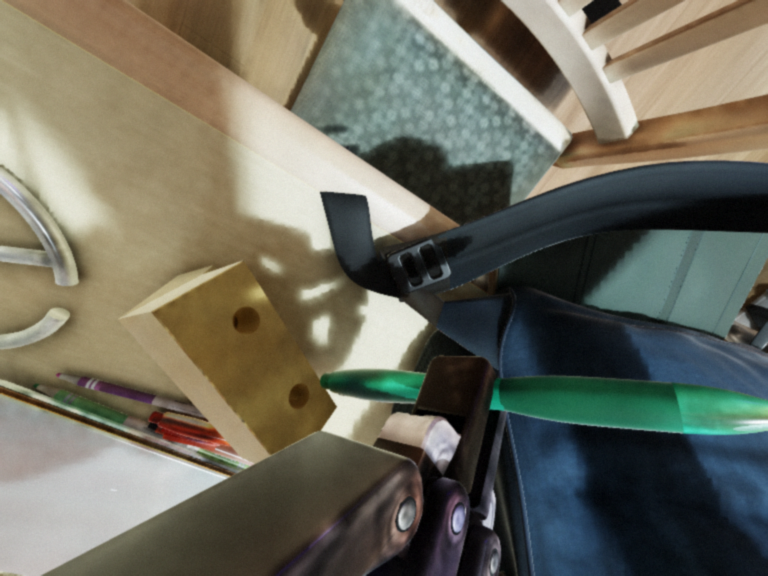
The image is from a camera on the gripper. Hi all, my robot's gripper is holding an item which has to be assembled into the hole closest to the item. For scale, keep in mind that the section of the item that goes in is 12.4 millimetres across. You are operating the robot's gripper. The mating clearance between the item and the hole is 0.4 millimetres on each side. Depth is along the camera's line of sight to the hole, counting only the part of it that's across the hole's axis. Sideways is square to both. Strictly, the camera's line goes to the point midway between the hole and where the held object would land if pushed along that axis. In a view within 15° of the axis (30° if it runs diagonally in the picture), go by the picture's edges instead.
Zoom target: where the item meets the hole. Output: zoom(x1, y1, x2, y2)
zoom(220, 300, 390, 470)
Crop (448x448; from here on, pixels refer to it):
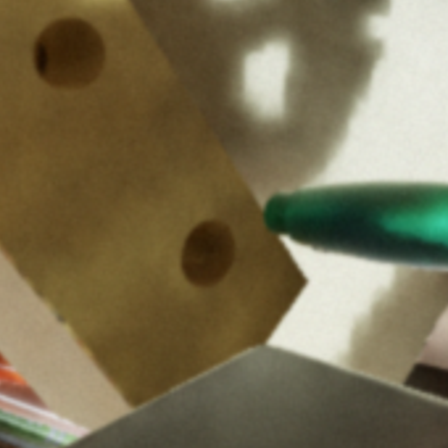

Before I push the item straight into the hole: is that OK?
Not yet. Tilt the item's tail end 3° away from the camera, pivoting on its leading end. Move the item 8.8 mm down in the image and 3.3 mm away from the camera. Then push it straight in.

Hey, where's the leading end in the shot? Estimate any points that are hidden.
(276, 212)

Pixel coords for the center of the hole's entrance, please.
(209, 253)

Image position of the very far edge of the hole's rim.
(234, 255)

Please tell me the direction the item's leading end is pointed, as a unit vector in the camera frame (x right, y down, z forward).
[-0.77, 0.15, 0.62]

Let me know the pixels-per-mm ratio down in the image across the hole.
5.3

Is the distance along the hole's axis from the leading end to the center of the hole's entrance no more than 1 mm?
no

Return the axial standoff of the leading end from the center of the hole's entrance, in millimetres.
21.3

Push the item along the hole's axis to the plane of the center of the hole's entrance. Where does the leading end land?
(205, 206)

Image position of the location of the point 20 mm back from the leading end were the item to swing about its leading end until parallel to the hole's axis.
(356, 219)
